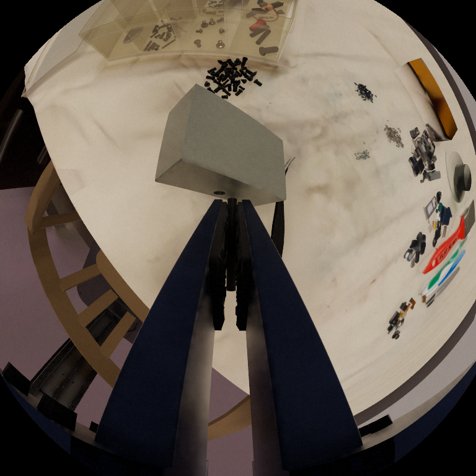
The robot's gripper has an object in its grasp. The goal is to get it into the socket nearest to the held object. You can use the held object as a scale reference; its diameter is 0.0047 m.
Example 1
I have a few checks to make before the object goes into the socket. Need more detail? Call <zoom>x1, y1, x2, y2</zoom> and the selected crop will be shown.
<zoom>180, 180, 280, 280</zoom>
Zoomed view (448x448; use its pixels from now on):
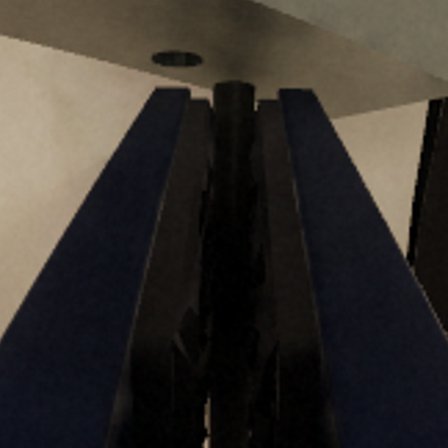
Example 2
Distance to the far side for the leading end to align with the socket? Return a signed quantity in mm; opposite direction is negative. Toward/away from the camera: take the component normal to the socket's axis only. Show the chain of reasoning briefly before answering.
Leading end at [234, 86], socket at [177, 59]
Gap along the axis ≈ 1.7 mm
Pushed straight in, it lands at [234, 72]
Its miss has a component of 11.4 px to the far side
Scale that way ≈ 2.79 px/mm
Offset = 11.4 / 2.79 = 4.1 mm
=> -4.1
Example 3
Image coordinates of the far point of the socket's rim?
[177, 67]
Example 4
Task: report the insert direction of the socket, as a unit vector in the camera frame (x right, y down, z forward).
[0.02, -1.00, 0.09]
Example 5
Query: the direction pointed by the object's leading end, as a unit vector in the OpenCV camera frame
[0.01, -1.00, 0.08]
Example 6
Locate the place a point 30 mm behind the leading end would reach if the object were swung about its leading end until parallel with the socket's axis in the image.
[227, 356]
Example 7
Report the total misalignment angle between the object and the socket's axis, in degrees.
1 deg
